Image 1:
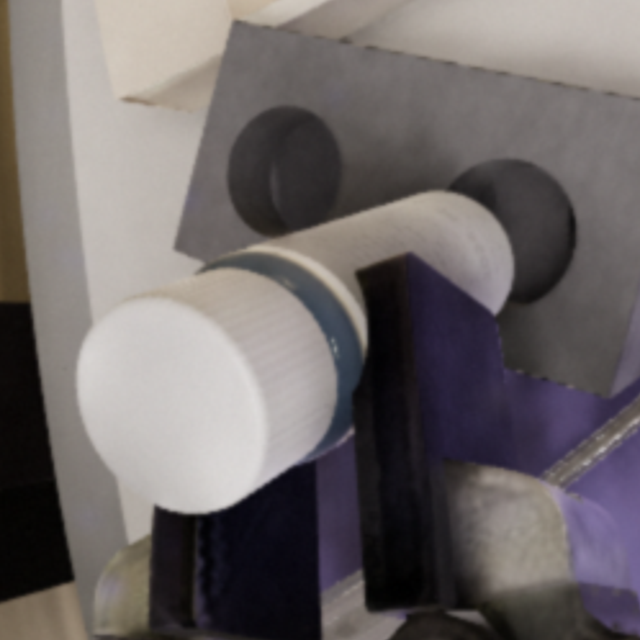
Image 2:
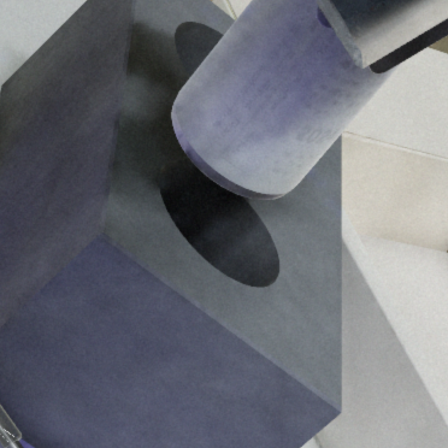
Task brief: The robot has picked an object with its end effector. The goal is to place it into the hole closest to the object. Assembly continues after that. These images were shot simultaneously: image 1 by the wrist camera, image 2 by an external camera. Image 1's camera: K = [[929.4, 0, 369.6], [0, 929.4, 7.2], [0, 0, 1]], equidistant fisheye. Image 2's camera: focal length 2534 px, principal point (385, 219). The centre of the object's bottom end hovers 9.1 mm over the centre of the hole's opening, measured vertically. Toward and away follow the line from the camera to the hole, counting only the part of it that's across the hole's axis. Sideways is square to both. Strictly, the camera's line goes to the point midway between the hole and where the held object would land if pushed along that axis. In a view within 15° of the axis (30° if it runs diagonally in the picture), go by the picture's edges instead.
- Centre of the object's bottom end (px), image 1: (446, 261)
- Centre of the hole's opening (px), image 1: (502, 233)
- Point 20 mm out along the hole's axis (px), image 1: (459, 231)
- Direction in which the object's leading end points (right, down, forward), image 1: [0.39, 0.07, 0.92]
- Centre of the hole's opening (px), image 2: (220, 222)
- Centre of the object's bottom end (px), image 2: (230, 148)
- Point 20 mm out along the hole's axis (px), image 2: (304, 145)
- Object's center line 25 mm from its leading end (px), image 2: (316, 43)
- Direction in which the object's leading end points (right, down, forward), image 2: [-0.57, 0.63, 0.53]
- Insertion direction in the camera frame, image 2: [-0.69, 0.61, 0.39]
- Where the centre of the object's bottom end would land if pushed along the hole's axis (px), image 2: (192, 183)
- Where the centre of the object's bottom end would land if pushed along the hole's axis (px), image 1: (466, 261)
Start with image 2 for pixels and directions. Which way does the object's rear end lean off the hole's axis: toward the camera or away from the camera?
Toward
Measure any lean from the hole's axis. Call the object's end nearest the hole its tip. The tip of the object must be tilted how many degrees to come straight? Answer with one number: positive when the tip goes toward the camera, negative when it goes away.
+9°
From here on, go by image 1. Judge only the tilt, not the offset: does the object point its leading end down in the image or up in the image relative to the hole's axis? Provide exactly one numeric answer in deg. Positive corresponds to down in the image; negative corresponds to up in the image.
-10
